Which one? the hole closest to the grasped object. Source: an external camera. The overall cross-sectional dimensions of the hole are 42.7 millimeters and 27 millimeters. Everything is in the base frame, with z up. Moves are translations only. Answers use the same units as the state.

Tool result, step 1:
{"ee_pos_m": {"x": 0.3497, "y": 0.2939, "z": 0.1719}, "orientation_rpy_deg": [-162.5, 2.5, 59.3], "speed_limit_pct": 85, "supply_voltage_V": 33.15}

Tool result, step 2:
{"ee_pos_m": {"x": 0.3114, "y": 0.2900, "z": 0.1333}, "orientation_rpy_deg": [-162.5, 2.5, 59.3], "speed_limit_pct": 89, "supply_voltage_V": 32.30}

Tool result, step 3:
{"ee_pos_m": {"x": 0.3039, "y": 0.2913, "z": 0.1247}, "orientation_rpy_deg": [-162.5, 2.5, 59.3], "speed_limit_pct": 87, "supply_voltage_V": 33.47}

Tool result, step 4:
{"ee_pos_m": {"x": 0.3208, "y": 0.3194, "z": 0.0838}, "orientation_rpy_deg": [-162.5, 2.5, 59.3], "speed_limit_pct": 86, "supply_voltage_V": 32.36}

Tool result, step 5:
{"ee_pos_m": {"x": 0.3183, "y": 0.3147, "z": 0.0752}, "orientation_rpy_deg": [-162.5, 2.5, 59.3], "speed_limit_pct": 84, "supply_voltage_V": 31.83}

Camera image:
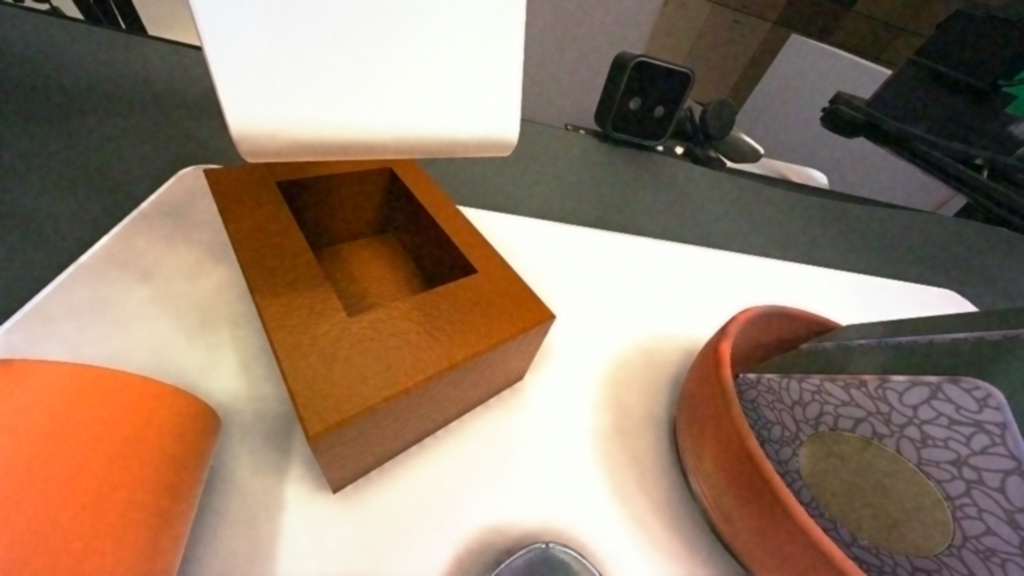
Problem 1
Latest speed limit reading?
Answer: 84%

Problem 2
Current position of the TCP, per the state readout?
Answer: {"x": 0.3183, "y": 0.3147, "z": 0.0752}

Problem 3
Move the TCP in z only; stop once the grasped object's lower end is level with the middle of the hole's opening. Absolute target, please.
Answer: {"x": 0.3183, "y": 0.3147, "z": 0.0448}

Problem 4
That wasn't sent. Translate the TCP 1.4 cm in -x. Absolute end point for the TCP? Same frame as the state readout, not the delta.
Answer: {"x": 0.3043, "y": 0.3147, "z": 0.0752}
